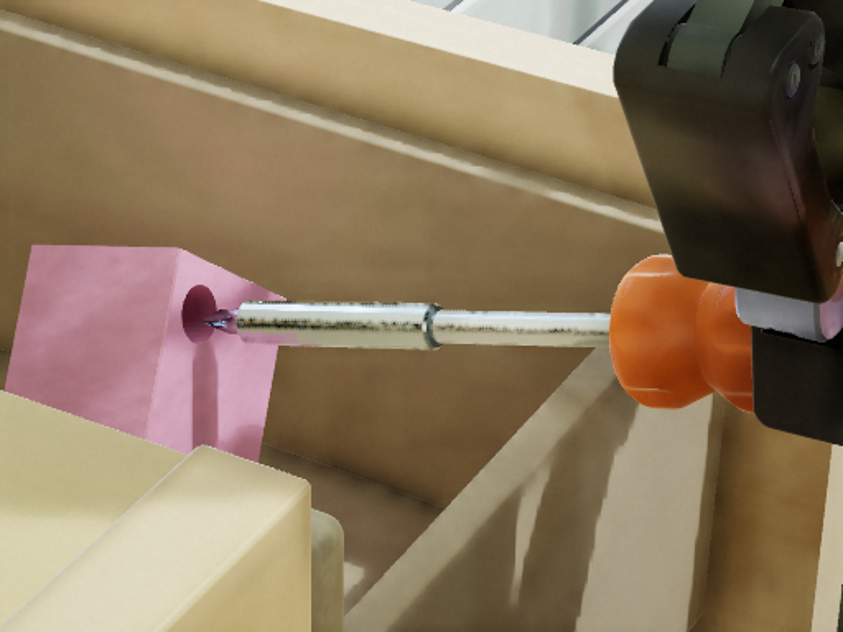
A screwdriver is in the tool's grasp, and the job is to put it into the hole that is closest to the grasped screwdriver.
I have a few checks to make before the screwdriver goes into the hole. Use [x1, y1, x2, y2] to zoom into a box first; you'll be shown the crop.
[150, 220, 340, 410]
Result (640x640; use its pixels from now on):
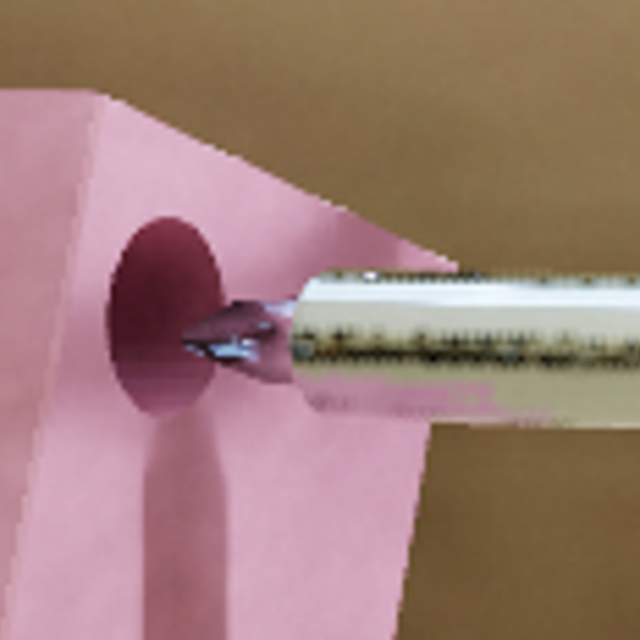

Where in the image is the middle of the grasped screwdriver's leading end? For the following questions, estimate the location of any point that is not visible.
x=185, y=340

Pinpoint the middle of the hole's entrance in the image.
x=166, y=317

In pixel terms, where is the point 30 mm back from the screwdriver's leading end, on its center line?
x=579, y=349

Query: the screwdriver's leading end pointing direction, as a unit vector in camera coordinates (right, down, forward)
[-0.85, -0.02, 0.53]

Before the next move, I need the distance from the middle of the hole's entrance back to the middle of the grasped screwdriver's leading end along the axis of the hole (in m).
0.000 m

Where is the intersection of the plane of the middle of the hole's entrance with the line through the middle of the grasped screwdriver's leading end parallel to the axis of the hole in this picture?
x=181, y=340

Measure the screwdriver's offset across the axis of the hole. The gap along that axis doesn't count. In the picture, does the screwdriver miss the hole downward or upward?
It misses downward in the picture.

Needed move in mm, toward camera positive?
2 mm

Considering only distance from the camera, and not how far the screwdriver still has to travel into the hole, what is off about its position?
It is too far from the camera
